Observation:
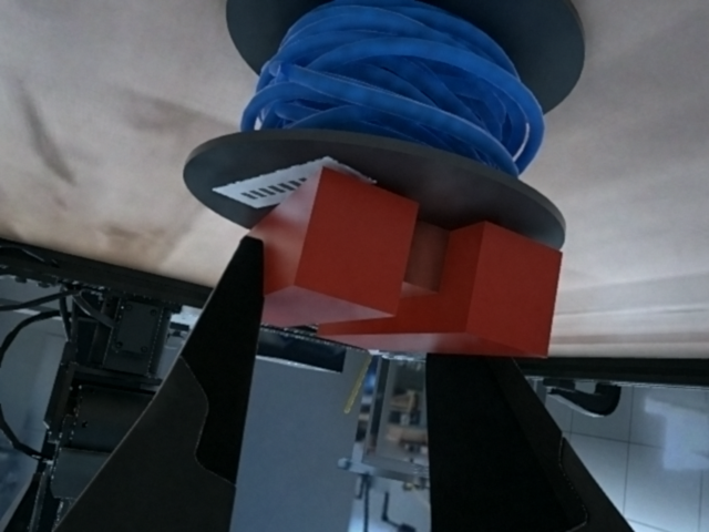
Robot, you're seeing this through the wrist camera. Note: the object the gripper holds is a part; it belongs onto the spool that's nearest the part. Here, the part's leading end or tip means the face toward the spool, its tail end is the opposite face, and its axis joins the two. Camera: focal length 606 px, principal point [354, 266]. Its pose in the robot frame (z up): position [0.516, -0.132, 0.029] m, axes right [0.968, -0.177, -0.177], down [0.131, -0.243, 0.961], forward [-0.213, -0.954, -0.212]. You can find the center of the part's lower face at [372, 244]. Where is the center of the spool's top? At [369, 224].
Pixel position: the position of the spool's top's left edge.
[186, 191]
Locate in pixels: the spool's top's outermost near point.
[381, 149]
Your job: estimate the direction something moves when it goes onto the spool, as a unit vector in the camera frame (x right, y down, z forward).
[0.18, -0.96, 0.21]
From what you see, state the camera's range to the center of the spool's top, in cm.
11.6 cm
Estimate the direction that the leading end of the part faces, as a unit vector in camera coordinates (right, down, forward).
[0.21, -0.95, 0.21]
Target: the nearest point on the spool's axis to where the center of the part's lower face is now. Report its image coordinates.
[368, 231]
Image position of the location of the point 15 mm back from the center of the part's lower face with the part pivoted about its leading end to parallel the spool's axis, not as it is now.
[359, 316]
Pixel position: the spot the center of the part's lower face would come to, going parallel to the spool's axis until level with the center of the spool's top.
[373, 237]
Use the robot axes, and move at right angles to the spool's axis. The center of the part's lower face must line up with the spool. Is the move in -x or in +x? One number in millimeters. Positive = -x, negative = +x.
-0.6
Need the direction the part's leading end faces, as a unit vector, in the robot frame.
[0.04, -0.01, -1.00]
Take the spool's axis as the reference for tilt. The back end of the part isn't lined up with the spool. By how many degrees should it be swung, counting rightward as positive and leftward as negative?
+2.2°
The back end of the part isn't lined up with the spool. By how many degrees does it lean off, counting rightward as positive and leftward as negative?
-2.2°
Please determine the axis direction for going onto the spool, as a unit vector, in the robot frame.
[0.00, 0.00, -1.00]
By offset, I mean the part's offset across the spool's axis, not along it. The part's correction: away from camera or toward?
Toward the camera.
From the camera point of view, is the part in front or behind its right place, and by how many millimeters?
Behind, 9.1 mm
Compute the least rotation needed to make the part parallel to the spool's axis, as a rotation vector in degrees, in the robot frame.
[0, 2, 0]
